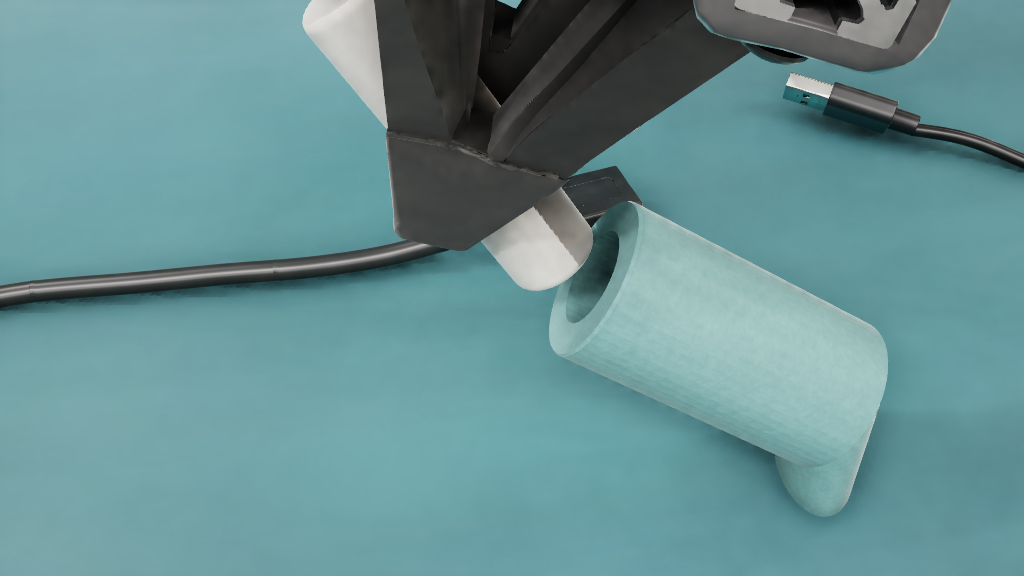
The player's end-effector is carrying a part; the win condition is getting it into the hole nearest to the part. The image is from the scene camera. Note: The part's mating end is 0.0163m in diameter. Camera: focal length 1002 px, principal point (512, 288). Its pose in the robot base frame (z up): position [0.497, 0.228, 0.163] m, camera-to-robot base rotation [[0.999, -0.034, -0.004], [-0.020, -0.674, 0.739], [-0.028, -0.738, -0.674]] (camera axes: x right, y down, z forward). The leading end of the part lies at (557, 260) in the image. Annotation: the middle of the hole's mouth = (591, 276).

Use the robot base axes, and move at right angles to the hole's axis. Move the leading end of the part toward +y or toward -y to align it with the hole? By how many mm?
0 mm
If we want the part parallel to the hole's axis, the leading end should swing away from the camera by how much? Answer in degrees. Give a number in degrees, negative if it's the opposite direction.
-18
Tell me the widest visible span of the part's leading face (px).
92 px
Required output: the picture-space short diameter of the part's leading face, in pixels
50 px
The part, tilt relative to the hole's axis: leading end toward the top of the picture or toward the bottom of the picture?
down
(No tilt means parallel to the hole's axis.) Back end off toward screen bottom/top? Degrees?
Toward screen top, 22°
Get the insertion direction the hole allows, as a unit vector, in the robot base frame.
[0.85, -0.09, -0.51]
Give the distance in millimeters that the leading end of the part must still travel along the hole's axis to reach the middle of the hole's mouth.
7 mm
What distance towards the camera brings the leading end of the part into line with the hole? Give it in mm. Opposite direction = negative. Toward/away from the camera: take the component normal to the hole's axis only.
0
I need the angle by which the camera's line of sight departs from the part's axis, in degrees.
57°
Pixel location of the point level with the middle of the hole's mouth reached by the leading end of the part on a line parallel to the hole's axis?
(590, 276)
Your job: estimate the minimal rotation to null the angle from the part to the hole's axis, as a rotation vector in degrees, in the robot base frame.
[-3, -28, 0]
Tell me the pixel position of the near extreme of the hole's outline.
(608, 284)
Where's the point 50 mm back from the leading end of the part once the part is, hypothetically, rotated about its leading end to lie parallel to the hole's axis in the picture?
(287, 128)
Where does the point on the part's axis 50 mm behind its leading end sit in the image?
(380, 33)
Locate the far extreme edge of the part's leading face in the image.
(537, 245)
